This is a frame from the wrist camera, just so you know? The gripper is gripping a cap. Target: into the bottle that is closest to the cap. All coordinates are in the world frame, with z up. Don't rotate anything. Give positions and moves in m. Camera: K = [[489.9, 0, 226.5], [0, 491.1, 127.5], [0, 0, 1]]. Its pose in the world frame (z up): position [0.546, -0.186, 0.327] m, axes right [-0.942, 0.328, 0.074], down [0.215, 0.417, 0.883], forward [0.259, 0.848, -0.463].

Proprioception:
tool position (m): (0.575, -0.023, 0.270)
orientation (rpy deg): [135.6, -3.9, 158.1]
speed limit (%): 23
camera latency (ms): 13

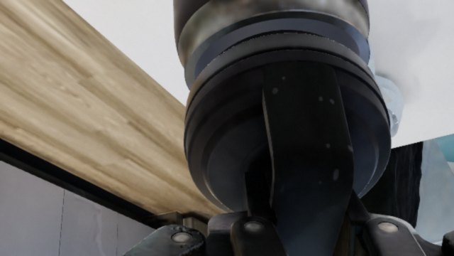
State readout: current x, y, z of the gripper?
(0.575, -0.023, 0.270)
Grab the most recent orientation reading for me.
[135.6, -3.9, 158.1]
